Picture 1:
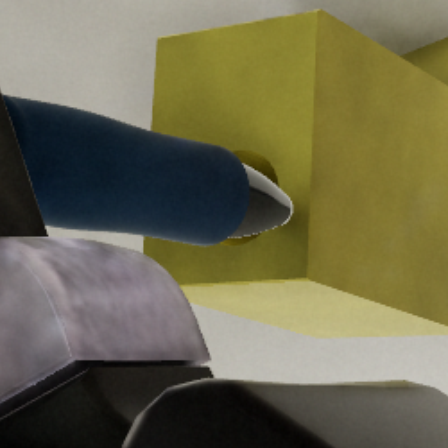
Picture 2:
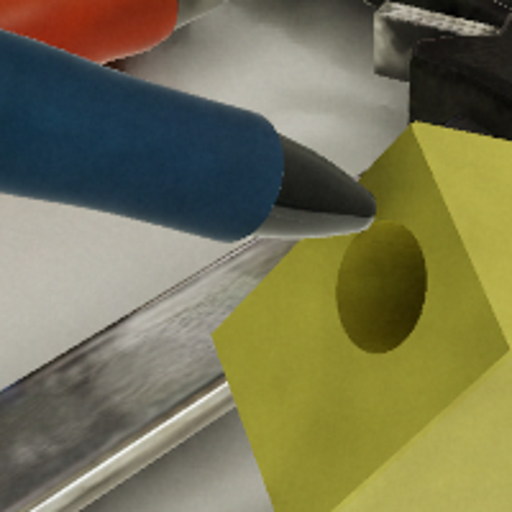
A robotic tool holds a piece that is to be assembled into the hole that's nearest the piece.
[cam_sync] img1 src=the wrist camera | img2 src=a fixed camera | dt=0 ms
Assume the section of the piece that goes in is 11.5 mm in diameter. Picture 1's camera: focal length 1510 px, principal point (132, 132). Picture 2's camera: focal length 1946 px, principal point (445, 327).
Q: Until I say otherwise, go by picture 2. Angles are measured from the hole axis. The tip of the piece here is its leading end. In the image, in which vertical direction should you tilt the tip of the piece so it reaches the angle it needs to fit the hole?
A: Up

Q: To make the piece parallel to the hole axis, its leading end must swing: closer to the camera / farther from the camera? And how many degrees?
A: 4 degrees closer

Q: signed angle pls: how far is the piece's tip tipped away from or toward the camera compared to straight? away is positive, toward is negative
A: +4°

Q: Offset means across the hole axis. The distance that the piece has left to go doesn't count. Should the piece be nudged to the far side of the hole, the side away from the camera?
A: No

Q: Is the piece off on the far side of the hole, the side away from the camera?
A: Yes

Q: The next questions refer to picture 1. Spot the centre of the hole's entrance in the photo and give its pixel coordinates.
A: (237, 197)

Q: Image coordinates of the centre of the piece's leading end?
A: (279, 209)

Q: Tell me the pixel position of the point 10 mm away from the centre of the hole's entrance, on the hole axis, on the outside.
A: (191, 179)

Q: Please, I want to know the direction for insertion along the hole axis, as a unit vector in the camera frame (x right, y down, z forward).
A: [0.60, 0.24, 0.76]

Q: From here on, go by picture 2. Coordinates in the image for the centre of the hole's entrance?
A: (380, 286)

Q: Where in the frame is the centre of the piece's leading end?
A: (362, 211)

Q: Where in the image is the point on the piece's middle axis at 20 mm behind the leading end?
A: (198, 165)

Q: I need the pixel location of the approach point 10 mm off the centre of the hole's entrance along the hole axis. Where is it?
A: (295, 276)

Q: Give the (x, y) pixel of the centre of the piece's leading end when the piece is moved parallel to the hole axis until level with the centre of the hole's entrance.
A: (369, 212)

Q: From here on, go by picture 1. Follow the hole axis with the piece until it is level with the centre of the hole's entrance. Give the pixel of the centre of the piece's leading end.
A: (283, 210)

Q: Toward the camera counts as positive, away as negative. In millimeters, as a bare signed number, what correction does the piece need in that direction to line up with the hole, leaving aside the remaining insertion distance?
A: -7.1

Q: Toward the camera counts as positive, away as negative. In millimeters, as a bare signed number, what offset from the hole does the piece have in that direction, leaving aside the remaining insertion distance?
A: 7.1
